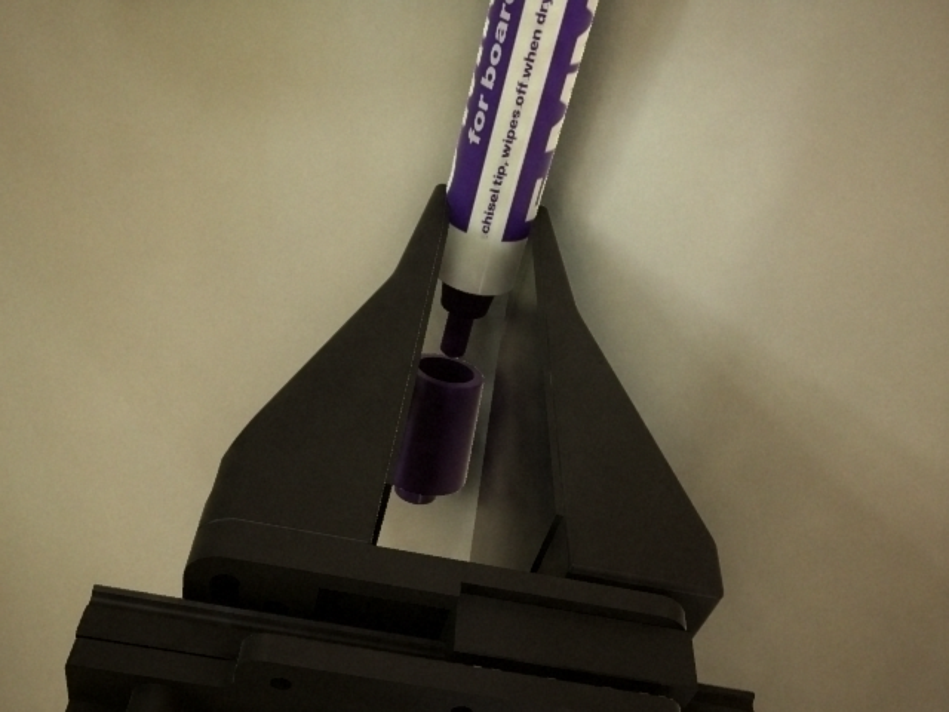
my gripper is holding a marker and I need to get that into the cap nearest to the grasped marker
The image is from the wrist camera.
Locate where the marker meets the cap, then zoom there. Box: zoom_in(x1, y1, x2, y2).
zoom_in(330, 170, 570, 410)
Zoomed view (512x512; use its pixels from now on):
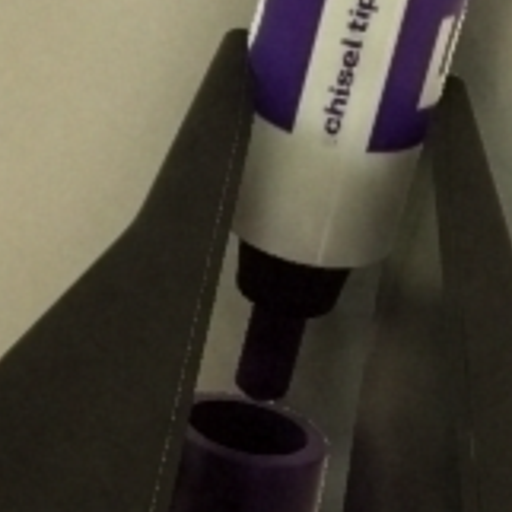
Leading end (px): [256, 402]
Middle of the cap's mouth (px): [247, 427]
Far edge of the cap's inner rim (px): [252, 403]
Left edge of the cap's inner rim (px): [186, 411]
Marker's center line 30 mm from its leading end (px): [333, 107]
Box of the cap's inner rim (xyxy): [186, 399, 307, 455]
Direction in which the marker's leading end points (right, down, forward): [-0.23, 0.82, 0.52]
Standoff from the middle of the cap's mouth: 1.2 mm
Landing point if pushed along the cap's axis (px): [253, 414]
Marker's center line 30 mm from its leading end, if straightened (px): [334, 88]
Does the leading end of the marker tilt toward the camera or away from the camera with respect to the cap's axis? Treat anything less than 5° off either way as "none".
Away
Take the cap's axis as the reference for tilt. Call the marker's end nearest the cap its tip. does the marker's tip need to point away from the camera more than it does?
no
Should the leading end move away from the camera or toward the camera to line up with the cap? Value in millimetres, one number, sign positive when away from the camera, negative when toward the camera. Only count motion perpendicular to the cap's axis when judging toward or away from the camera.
-3.3
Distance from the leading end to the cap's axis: 3.3 mm
